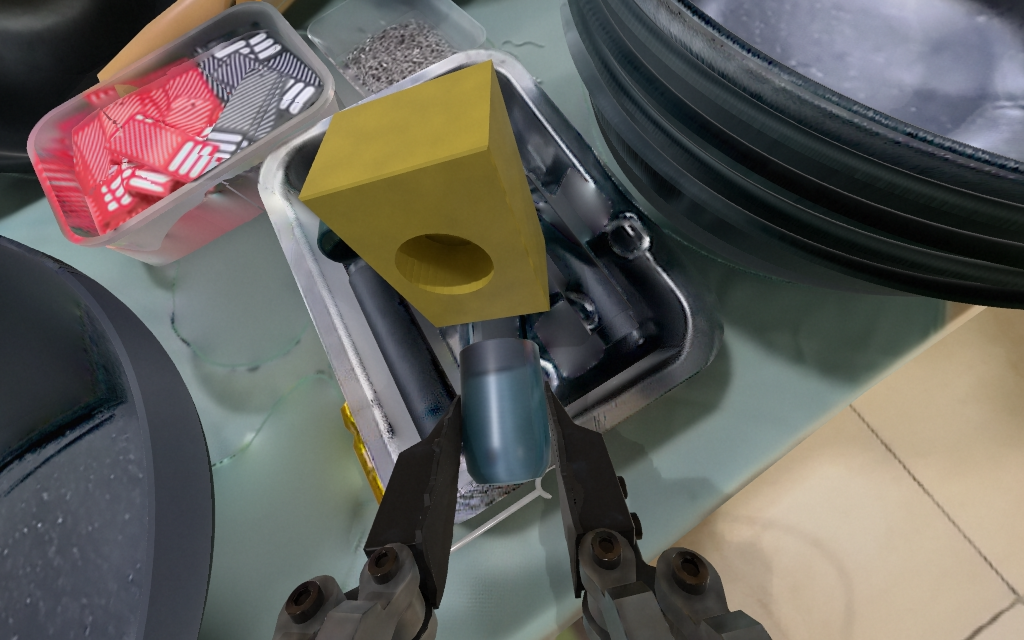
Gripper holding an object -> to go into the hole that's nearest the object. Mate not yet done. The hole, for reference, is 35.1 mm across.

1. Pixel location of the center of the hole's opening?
[445, 267]
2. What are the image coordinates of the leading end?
[498, 350]
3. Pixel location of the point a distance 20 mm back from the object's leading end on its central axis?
[503, 403]
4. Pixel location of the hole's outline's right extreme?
[494, 271]
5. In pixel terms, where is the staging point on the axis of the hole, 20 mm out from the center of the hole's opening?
[440, 316]
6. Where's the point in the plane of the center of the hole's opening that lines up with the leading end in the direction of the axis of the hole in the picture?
[499, 296]
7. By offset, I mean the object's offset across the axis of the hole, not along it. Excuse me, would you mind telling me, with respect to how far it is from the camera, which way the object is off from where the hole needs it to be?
Too far from the camera
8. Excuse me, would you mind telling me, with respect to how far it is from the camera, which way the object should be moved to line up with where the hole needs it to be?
Nearer the camera
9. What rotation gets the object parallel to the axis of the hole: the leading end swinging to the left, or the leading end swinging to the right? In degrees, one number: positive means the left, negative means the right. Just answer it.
-6
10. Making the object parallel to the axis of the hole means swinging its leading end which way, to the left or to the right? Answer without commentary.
right
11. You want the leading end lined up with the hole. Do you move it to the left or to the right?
left
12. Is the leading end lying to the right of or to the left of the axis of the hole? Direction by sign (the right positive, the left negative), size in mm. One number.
21
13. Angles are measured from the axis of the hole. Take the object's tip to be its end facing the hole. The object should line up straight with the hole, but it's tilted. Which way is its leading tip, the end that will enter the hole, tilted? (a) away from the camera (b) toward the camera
b
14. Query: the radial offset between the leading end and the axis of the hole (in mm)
27
